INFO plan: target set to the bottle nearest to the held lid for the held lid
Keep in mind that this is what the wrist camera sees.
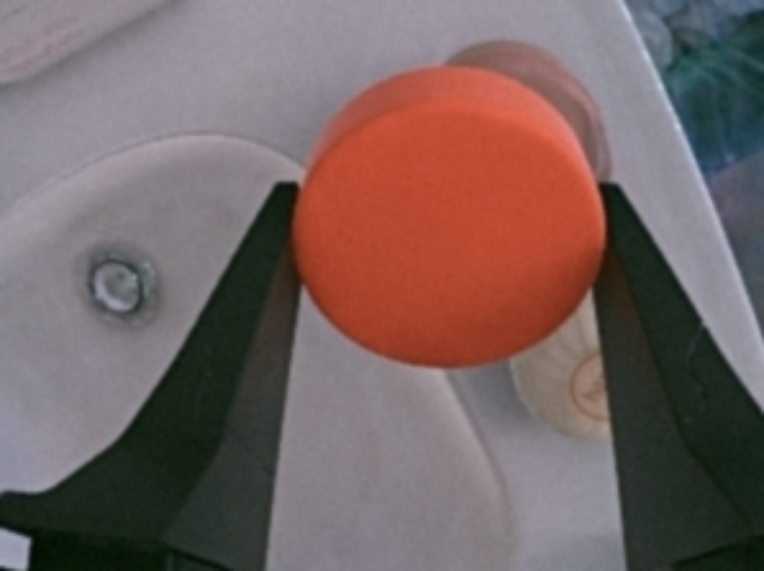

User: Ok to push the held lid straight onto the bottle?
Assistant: Not yet. Swing the held lid's rear end 5° left and 10° closer to the camera, pivoting on its leading end. Shift the held lid 12.4 mm right and 1.2 mm farther from the camera. Then guide it straight on.
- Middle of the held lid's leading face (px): (447,203)
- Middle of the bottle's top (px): (507,173)
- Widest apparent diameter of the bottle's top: 209 px
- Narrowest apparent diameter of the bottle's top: 198 px
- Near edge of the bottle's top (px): (513,68)
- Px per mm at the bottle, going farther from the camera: 4.2
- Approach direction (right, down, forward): [0.08, -0.38, 0.92]
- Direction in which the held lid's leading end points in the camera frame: [0.00, -0.53, 0.84]
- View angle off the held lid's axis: 28°
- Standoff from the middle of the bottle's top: 28.0 mm
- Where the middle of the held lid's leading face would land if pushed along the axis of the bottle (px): (454,166)
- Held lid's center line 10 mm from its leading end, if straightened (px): (444,220)
